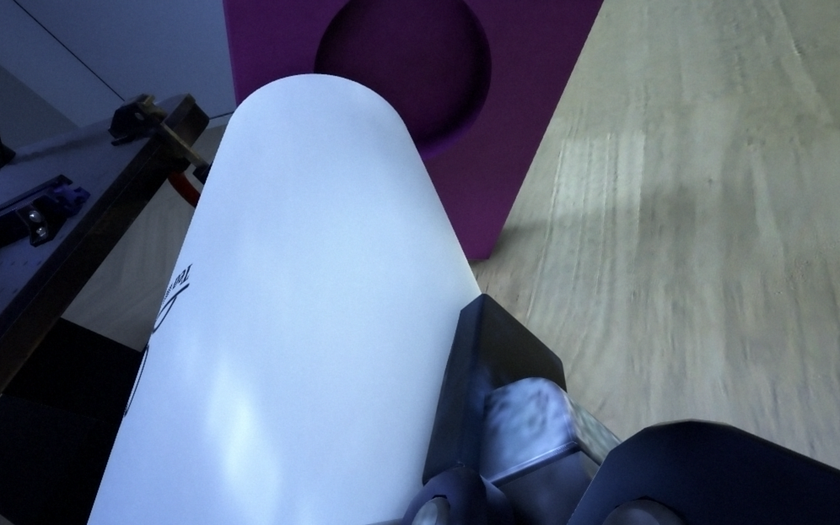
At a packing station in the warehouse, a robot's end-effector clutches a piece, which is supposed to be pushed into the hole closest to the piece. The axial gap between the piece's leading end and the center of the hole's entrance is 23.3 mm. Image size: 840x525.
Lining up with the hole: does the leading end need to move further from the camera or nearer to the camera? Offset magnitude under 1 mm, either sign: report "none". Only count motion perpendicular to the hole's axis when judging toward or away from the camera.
nearer
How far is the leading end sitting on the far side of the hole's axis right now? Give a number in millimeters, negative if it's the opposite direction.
11
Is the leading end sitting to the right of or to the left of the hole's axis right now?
left
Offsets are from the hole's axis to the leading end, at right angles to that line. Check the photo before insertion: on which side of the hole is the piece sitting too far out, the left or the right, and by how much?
The left, 37 mm
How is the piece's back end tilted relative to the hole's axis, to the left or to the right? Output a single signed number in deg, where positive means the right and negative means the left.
-2
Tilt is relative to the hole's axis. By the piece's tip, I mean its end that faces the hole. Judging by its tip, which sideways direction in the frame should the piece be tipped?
Left
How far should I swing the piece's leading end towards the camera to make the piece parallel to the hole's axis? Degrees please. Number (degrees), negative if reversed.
-3
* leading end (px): (324, 160)
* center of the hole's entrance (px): (405, 86)
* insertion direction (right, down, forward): [-0.20, -0.73, 0.66]
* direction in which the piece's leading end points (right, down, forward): [-0.17, -0.77, 0.61]
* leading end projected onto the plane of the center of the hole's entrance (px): (321, 130)
